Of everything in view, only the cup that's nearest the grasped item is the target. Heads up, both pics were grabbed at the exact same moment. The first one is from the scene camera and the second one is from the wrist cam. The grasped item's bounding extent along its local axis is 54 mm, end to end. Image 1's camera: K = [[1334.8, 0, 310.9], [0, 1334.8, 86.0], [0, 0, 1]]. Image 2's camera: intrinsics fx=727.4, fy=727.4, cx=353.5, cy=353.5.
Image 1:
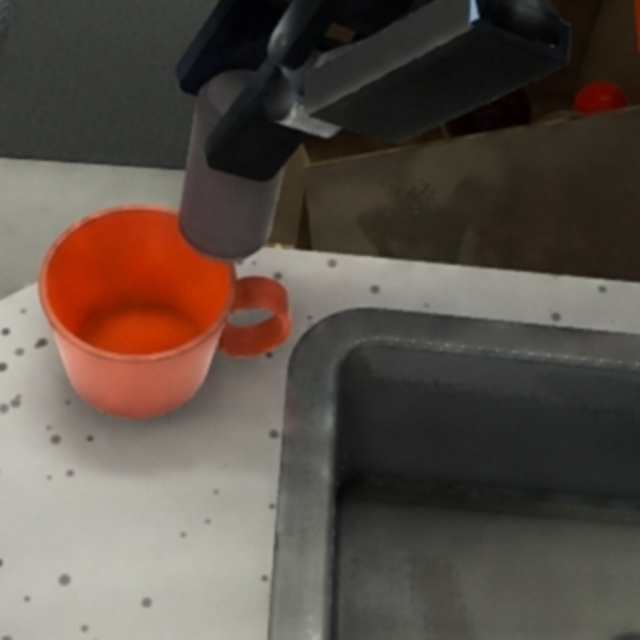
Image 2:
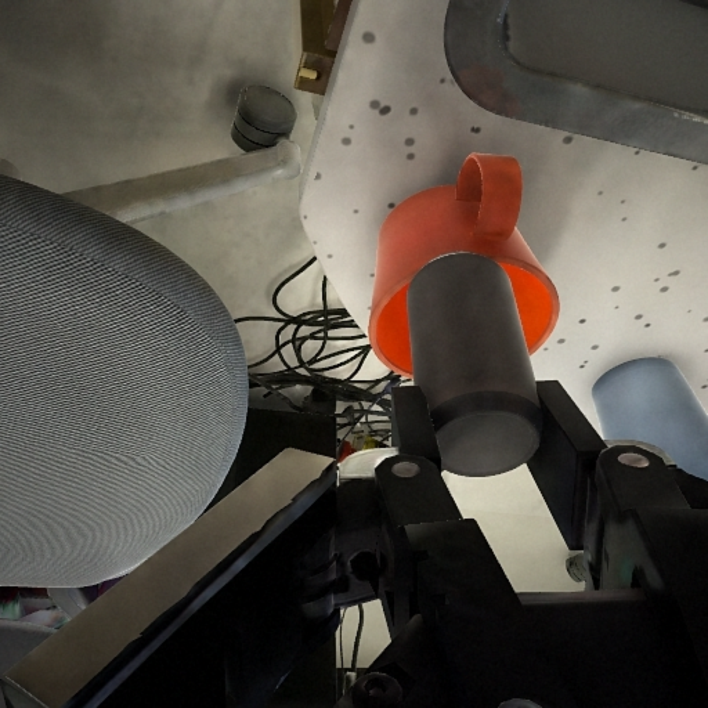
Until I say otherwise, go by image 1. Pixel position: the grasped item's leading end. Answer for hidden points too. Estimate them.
(222, 233)
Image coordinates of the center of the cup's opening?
(138, 278)
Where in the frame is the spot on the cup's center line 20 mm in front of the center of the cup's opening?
(139, 234)
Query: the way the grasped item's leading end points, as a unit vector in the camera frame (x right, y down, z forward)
[-0.18, 0.77, 0.61]
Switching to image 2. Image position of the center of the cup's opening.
(463, 327)
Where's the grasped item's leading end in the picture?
(457, 286)
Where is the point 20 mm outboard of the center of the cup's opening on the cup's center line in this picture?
(475, 379)
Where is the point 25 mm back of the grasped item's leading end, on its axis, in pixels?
(468, 351)
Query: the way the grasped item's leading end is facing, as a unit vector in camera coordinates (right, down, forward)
[-0.01, -0.71, 0.71]
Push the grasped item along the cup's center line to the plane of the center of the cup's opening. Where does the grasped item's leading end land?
(452, 265)
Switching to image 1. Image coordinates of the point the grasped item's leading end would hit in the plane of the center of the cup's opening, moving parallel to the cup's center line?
(221, 250)
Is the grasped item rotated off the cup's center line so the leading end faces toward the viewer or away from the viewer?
Toward
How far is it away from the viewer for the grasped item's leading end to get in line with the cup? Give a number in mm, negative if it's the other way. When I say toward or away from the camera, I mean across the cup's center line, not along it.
-11.5
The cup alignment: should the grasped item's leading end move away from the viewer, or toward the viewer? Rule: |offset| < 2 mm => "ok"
Toward
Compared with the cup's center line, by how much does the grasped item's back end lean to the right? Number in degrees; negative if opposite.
5
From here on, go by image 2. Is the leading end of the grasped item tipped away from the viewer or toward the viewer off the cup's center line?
Away
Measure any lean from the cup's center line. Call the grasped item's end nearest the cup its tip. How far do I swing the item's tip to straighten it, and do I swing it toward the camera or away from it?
7°, toward the camera
